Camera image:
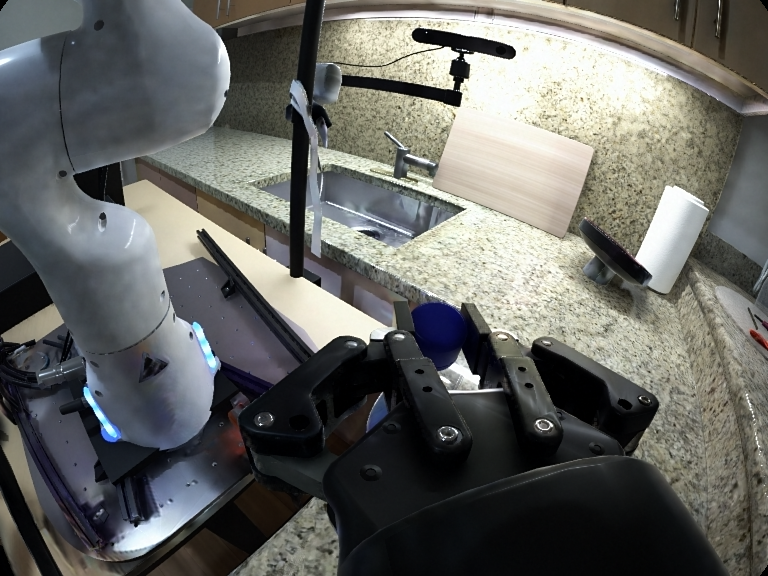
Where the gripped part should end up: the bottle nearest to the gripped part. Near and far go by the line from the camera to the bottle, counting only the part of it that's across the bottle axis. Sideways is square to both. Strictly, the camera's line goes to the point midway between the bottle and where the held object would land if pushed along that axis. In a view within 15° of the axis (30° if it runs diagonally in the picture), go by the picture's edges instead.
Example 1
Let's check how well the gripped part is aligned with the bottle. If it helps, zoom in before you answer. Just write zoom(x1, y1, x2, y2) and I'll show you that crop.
zoom(370, 290, 490, 410)
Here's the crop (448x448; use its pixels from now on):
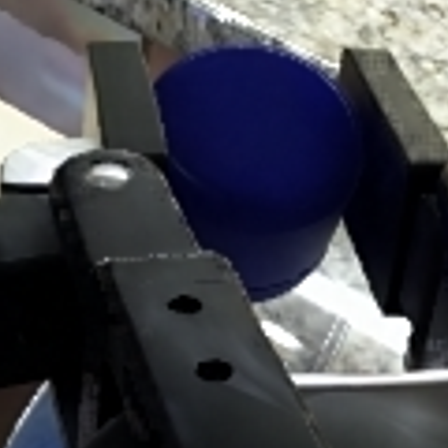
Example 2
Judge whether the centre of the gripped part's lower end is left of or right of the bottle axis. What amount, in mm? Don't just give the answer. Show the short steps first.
Bottom at [229, 214], bottle at [268, 304]
Gap along the axis ≈ 13.6 mm
Pushed straight on, it lands at [209, 276]
Its miss has a component of 65.5 px left
Scale that way ≈ 6.66 px/mm
Offset = 65.5 / 6.66 = 9.8 mm
Final answer: left, 9.8 mm
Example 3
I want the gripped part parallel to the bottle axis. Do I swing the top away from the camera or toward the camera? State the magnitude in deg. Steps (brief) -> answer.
Bottom at [229, 214]
20 mm back along its center line: [253, 130]
If it were straight, that would be at [262, 109]
The difference has a component of 20.1 px toward the camera
At about 4.79 px/mm, that's 20.1 / 4.79 = 4.2 mm
Its top leans asin(4.2 / 20) = 12° that way, so its bottom points away from the camera
Final answer: away, 12°
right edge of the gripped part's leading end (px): [328, 247]
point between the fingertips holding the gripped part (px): [232, 109]
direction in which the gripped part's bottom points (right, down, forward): [-0.04, 0.69, 0.73]
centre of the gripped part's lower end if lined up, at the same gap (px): [292, 242]
